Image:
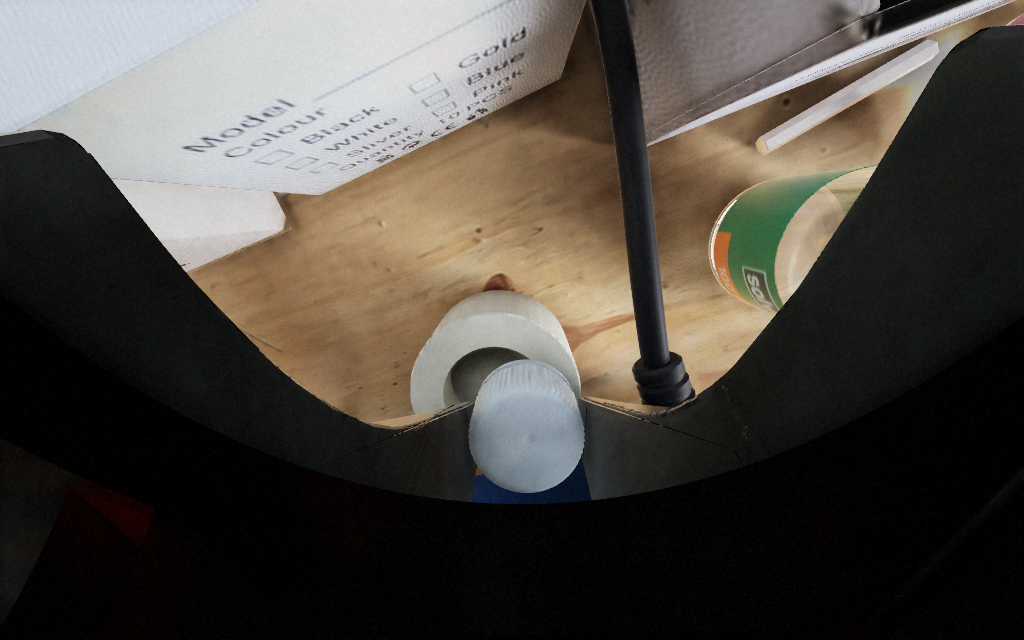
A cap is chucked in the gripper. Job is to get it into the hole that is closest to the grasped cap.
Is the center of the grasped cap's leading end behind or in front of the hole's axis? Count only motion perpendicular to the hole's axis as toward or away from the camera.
behind
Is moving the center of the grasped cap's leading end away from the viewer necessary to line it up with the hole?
no
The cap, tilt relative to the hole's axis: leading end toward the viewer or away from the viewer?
away
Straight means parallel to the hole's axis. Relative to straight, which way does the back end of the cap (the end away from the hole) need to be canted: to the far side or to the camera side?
Far side
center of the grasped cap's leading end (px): (525, 407)
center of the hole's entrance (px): (495, 395)
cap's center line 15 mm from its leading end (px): (526, 428)
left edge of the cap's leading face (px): (476, 404)
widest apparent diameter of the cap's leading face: 99 px
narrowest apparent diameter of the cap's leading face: 93 px
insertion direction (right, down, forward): [0.02, -0.27, 0.96]
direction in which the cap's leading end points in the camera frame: [0.03, -0.18, 0.98]
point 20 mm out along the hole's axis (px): (490, 428)
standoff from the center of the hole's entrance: 2.4 mm
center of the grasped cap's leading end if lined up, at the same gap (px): (494, 399)
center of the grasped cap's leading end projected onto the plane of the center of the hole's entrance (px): (525, 403)
